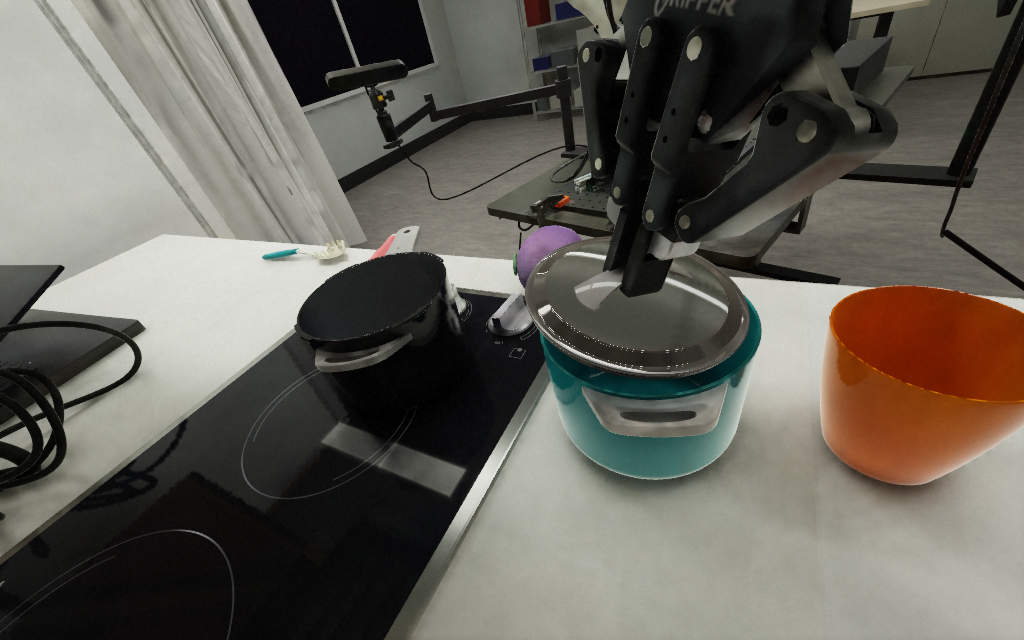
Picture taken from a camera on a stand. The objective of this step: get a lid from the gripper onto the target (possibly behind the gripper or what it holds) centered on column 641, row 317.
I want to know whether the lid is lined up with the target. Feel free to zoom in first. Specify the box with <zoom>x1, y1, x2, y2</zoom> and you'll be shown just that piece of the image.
<zoom>380, 40, 860, 520</zoom>
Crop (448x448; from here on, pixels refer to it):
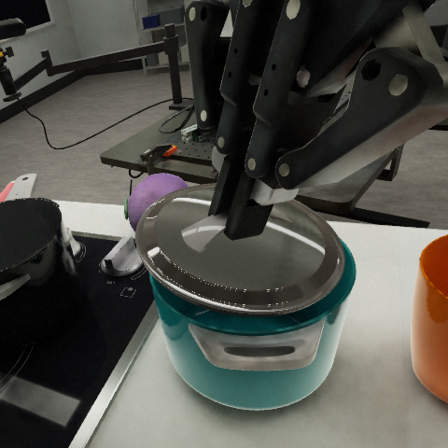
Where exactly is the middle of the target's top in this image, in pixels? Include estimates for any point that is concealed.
(244, 259)
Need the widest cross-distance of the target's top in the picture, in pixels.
208
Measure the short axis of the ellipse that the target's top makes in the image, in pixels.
125
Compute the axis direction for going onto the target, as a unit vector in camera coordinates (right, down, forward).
[0.20, 0.78, 0.59]
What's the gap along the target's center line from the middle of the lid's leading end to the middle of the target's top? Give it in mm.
12.5 mm
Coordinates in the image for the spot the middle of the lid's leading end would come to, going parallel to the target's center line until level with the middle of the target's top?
(234, 259)
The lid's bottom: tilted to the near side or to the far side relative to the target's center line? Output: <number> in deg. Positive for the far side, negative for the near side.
3
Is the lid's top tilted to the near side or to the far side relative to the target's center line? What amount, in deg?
3° to the near side
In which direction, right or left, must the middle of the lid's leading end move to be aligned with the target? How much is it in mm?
5.6 mm right
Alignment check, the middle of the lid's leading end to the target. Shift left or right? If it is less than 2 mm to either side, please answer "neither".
Right
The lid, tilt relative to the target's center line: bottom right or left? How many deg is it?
11° left
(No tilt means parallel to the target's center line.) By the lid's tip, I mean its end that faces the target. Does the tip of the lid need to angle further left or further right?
Further right
